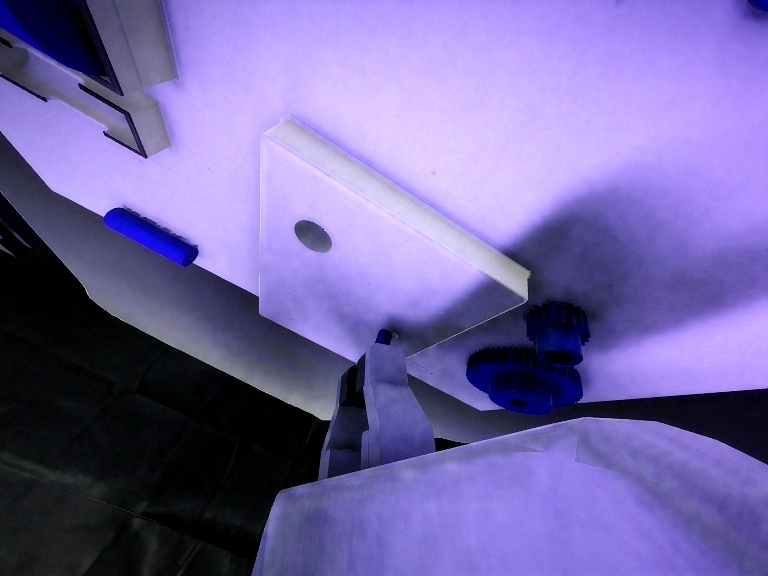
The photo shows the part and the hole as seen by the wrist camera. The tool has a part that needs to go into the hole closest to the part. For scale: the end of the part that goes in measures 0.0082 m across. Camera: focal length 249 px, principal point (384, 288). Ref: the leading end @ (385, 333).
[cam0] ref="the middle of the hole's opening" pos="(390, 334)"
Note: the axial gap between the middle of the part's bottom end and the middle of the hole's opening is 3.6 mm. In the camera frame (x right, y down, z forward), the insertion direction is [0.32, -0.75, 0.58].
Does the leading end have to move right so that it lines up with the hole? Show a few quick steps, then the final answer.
Leading end at (385, 333), hole at (390, 334)
Gap along the axis ≈ 3.6 mm
Pushed straight in, it lands at (387, 328)
Its miss has a component of 4.7 px left
Scale that way ≈ 1.72 px/mm
Offset = 4.7 / 1.72 = 2.7 mm
Answer: yes
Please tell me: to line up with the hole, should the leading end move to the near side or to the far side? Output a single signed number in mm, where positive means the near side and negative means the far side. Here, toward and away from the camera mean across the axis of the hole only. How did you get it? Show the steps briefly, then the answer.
Leading end at (385, 333), hole at (390, 334)
Gap along the axis ≈ 3.6 mm
Pushed straight in, it lands at (387, 328)
Its miss has a component of 4.4 px to the near side
Scale that way ≈ 0.78 px/mm
Offset = 4.4 / 0.78 = 5.6 mm
Answer: -5.6
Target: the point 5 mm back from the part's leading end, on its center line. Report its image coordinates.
(383, 340)
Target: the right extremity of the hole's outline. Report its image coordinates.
(397, 337)
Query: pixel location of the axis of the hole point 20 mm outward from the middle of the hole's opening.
(379, 365)
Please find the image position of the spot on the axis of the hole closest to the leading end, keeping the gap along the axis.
(388, 339)
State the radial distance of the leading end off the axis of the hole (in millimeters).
6.2
